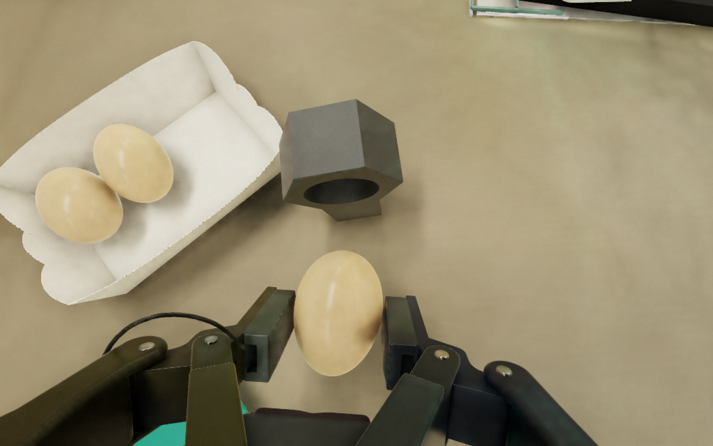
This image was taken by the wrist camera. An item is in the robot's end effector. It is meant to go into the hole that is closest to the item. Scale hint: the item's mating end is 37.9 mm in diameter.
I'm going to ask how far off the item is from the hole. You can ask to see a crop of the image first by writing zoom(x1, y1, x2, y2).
zoom(120, 56, 510, 446)
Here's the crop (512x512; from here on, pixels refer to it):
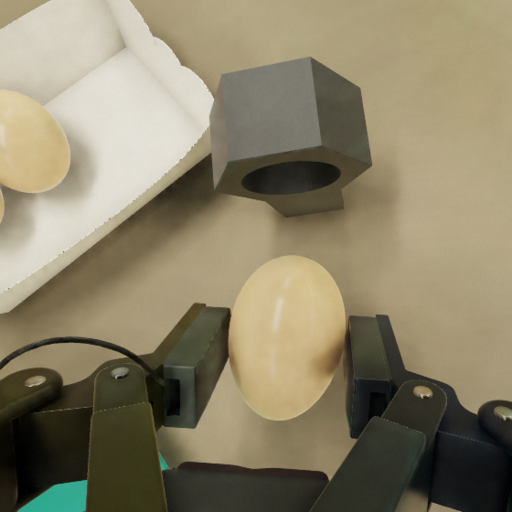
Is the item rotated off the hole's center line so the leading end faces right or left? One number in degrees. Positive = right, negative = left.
15.0
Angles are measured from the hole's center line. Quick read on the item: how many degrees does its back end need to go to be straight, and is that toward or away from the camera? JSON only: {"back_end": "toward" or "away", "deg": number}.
{"back_end": "toward", "deg": 15.0}
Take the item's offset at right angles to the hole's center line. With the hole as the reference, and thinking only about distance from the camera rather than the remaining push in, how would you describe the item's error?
Closer to the camera than the target
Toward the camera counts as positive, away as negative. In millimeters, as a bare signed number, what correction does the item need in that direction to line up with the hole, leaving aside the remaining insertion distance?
-13
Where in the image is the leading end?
(298, 256)
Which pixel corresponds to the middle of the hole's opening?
(291, 179)
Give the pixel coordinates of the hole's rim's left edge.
(241, 185)
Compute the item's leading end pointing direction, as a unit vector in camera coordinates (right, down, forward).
[0.15, -0.99, -0.02]
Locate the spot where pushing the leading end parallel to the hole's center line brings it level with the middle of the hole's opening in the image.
(289, 168)
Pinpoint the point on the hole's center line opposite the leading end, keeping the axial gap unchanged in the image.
(300, 260)
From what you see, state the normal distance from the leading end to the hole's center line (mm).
13
